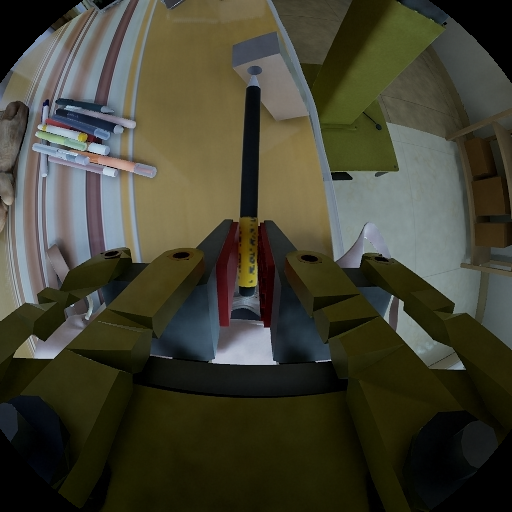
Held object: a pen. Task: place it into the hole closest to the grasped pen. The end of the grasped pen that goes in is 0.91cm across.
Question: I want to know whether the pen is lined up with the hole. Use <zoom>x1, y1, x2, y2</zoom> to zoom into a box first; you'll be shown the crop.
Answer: <zoom>200, 30, 300, 130</zoom>
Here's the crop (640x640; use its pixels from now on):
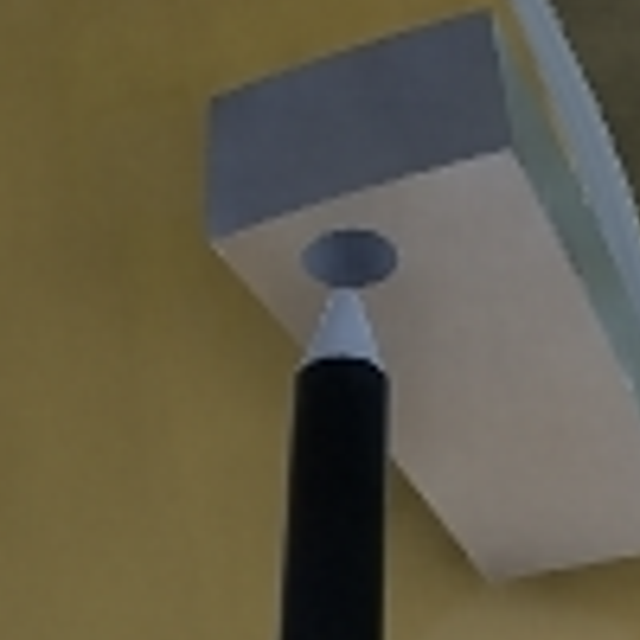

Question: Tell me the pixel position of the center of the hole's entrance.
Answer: [350, 259]

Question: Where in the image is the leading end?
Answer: [345, 289]

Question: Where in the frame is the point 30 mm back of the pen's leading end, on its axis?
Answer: [335, 513]

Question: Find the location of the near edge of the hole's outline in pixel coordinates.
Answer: [348, 228]

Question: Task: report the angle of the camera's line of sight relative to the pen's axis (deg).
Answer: 46 degrees

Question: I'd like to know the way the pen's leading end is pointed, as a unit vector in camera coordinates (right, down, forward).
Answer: [0.03, -1.00, -0.09]

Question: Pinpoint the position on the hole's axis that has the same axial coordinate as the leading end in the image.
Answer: [353, 308]

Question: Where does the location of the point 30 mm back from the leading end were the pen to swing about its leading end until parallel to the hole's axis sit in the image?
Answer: [358, 513]

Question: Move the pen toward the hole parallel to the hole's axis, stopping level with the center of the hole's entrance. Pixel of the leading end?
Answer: [342, 240]

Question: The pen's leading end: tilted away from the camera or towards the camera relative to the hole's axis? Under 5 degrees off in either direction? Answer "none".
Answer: none

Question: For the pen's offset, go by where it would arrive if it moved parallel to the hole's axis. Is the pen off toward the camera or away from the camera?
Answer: toward the camera

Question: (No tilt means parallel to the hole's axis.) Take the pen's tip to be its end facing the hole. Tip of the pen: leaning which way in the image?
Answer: Right

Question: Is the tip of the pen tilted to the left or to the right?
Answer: The tip is tilted to the right.
